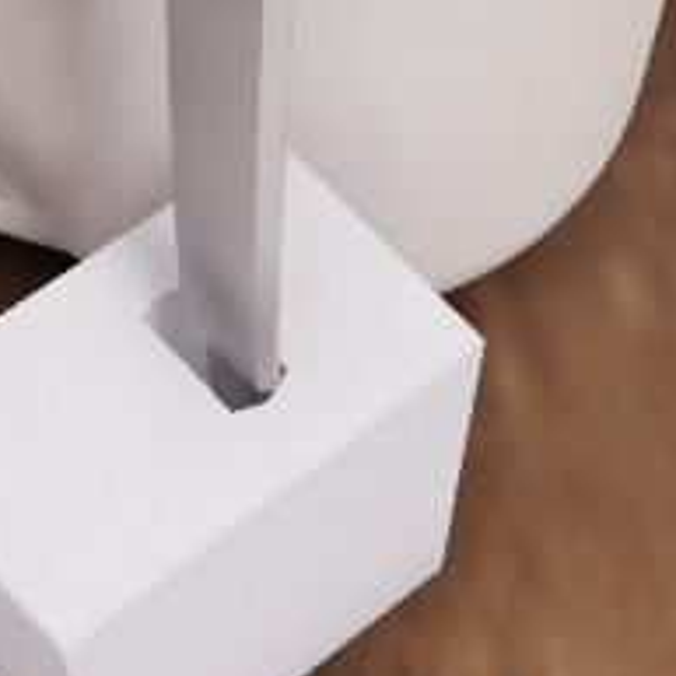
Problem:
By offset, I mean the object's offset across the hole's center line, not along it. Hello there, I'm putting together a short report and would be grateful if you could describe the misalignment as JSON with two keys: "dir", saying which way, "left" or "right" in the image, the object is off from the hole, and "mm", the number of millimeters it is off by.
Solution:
{"dir": "right", "mm": 1.3}
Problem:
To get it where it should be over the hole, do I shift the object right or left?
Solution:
left
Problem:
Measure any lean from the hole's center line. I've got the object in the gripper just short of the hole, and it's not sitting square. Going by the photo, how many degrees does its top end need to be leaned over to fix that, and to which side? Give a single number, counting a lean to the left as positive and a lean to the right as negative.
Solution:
3°
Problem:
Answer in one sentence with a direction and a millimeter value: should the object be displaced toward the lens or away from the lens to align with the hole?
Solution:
It should be displaced 2.4 mm away from the lens.
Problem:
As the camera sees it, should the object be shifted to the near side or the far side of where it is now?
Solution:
the far side
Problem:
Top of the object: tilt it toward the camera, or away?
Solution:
Toward
